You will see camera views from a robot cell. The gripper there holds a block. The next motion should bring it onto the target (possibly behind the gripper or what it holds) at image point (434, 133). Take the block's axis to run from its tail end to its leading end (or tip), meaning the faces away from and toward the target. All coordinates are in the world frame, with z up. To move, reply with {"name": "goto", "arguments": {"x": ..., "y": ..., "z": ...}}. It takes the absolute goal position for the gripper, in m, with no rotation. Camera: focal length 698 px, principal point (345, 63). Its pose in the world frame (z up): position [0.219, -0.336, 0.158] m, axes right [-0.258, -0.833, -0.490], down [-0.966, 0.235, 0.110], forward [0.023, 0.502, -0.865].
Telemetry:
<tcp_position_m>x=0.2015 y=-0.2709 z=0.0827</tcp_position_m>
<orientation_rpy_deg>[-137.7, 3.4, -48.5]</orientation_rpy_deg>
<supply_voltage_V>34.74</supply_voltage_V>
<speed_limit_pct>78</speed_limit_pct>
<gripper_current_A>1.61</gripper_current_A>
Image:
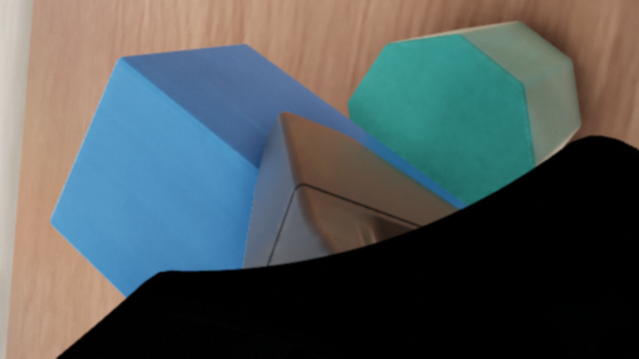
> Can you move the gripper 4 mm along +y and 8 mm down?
{"name": "goto", "arguments": {"x": 0.2015, "y": -0.2669, "z": 0.0747}}
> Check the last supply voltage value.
34.74 V
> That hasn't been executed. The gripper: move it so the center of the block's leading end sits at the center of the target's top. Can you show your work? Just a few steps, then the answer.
Now at x=0.2015 y=-0.2709 z=0.0827
Move by x=0.0073 y=-0.0074 z=-0.0241
x: 0.2015 + 0.0073 = 0.2088
y: -0.2709 - 0.0074 = -0.2783
z: 0.0827 - 0.0241 = 0.0586
Answer: {"name": "goto", "arguments": {"x": 0.2088, "y": -0.2783, "z": 0.0586}}
